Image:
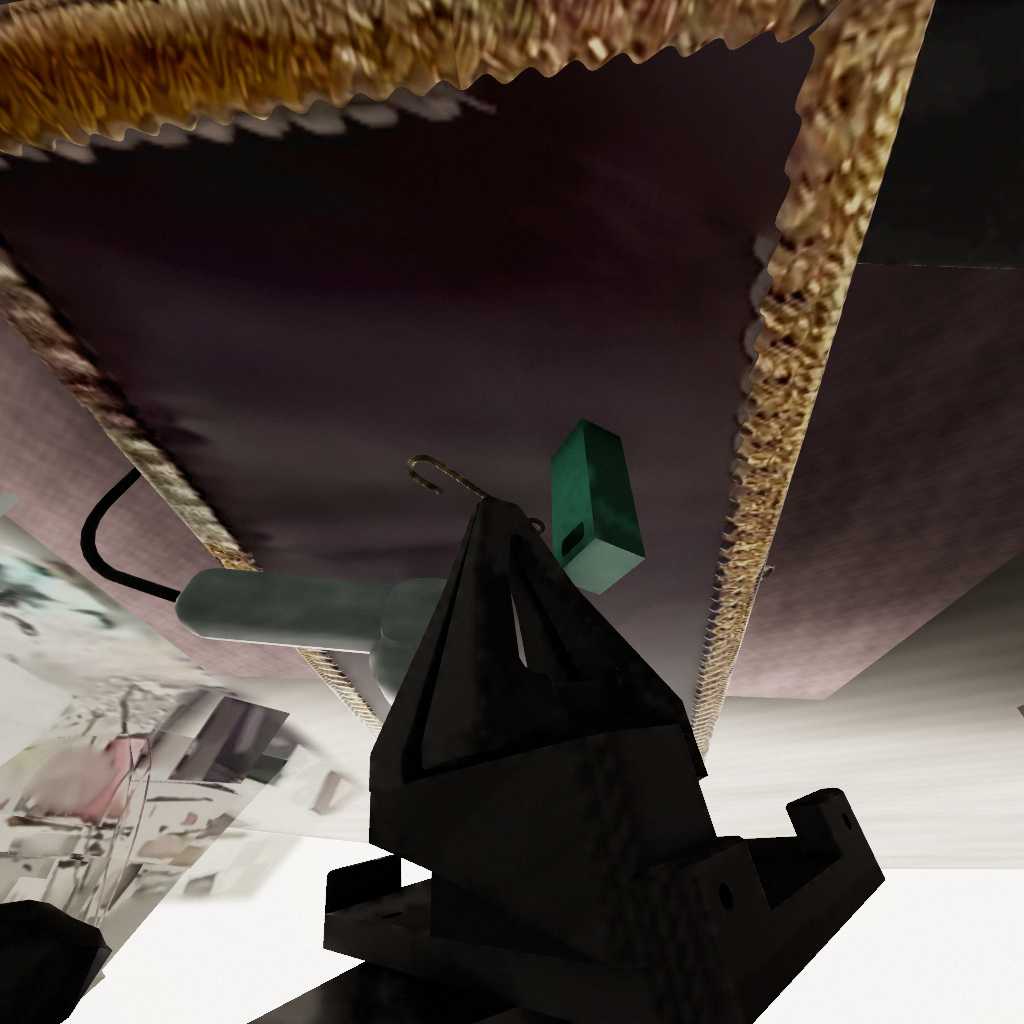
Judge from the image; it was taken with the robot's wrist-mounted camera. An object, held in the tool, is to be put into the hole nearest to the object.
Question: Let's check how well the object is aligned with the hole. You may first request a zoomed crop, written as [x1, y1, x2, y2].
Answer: [520, 510, 620, 610]
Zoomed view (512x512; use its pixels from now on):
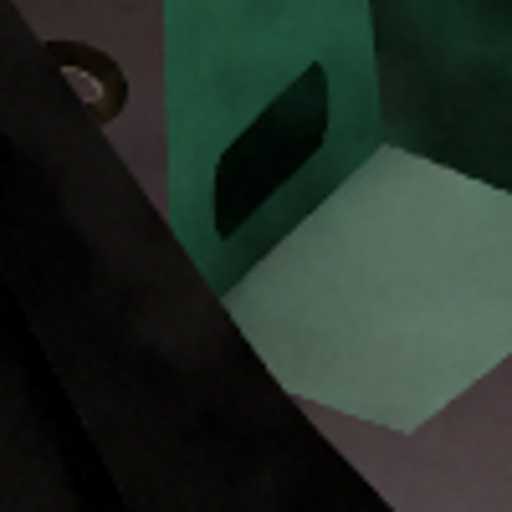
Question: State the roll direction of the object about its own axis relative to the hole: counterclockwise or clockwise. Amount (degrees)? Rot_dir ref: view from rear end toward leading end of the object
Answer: 2° clockwise
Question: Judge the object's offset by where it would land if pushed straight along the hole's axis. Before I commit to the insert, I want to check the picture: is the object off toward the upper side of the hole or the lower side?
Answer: It's off toward the lower side in the picture.
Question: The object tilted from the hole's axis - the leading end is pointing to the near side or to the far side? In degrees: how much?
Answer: 3° to the far side
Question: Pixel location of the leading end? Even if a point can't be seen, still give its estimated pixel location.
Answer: (114, 117)
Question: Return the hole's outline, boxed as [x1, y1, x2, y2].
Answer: [212, 65, 329, 238]
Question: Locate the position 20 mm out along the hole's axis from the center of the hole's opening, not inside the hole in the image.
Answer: (10, 48)
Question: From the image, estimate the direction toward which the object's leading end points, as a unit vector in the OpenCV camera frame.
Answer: [0.80, 0.50, 0.35]
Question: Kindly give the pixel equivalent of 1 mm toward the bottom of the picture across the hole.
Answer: 14.7
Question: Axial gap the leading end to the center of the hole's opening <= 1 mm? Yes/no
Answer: No
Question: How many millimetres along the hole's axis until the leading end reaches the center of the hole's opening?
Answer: 11 mm
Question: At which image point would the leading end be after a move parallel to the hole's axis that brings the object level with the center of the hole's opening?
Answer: (247, 169)
